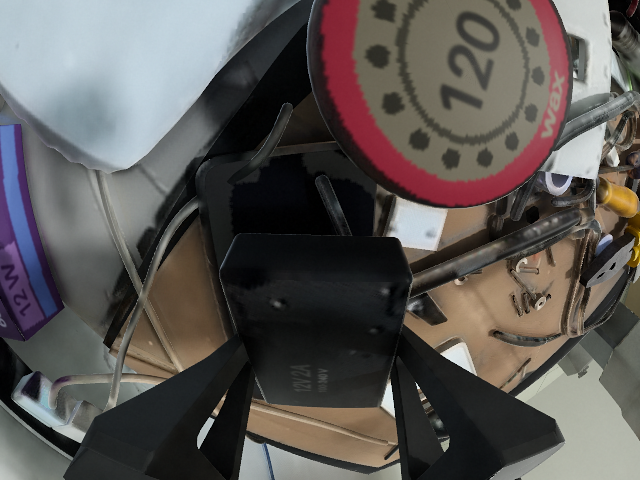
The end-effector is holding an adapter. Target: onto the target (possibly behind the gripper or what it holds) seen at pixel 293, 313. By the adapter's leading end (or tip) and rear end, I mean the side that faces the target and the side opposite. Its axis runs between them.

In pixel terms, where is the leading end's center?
[324, 326]

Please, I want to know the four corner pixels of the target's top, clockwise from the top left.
[189, 157], [378, 148], [357, 395], [247, 401]

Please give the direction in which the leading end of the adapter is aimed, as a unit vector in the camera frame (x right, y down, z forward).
[0.02, -0.56, 0.83]

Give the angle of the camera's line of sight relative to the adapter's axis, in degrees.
52°

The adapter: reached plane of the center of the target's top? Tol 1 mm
No

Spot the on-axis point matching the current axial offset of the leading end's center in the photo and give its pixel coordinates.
[293, 345]

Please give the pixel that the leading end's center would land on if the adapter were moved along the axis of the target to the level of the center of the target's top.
[319, 295]

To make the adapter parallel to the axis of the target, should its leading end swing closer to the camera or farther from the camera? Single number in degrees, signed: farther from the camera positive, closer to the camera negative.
10

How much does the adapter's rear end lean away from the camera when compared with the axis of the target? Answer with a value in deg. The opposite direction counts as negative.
10

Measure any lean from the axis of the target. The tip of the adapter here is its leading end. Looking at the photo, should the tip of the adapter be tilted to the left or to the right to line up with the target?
To the left.

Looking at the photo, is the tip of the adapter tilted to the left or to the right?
To the right.

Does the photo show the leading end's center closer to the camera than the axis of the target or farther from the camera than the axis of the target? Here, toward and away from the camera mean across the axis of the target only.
Closer
